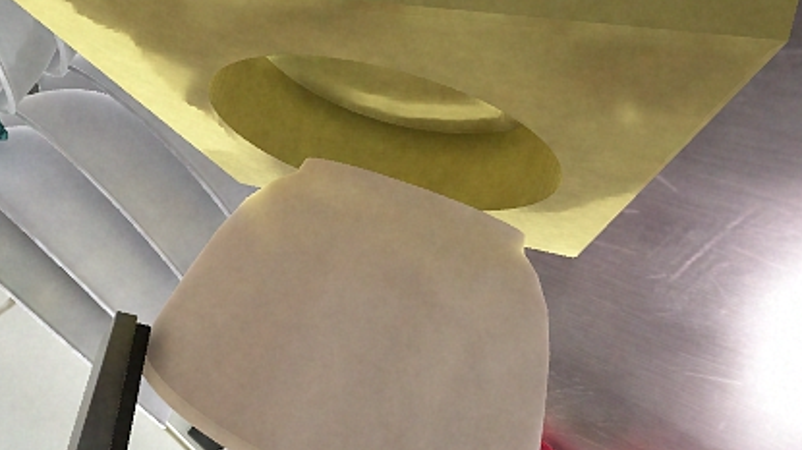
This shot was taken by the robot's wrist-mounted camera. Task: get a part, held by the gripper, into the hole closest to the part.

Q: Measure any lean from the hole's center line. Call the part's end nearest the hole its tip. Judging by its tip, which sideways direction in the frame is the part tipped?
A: Right

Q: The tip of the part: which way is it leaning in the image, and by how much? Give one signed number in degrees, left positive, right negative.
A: -4°

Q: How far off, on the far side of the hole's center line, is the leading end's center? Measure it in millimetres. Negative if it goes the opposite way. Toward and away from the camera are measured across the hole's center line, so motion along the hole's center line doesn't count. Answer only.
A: -4.0

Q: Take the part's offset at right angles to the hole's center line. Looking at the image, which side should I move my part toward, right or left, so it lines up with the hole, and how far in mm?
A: Left, 10.8 mm

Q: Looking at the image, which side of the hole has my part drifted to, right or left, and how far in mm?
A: Right, 10.8 mm

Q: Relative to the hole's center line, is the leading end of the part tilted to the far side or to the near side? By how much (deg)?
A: 10 degrees to the near side

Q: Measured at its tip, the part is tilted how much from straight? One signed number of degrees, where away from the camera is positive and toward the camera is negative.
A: -10°
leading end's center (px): [411, 198]
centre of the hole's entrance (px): [375, 151]
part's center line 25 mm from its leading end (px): [371, 303]
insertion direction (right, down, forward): [0.29, -0.96, 0.05]
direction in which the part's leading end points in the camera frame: [0.34, -0.93, -0.12]
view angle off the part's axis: 85 degrees
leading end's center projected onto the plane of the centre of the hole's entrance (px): [423, 157]
